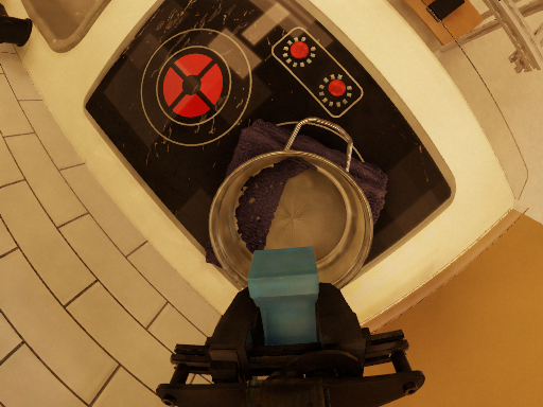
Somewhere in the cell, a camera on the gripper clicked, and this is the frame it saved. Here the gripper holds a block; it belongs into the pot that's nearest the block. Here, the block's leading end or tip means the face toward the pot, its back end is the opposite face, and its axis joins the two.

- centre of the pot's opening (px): [289, 236]

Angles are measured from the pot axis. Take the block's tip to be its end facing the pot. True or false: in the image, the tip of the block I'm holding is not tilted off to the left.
False

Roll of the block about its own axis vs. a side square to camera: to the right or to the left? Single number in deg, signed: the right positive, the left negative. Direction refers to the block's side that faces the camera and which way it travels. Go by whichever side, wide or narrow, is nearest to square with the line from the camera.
-4

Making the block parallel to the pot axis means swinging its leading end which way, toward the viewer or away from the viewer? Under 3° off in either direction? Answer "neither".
neither

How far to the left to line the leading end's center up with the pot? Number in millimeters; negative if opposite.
4.6

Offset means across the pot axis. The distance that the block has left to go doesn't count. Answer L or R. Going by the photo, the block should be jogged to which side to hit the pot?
L
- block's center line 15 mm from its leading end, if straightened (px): [285, 316]
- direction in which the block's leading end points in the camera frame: [0.05, -0.27, 0.96]
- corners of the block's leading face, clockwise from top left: [254, 250], [312, 245], [316, 337], [268, 340]
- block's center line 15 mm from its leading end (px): [288, 316]

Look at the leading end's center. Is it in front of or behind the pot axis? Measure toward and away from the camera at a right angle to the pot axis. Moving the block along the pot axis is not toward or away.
behind
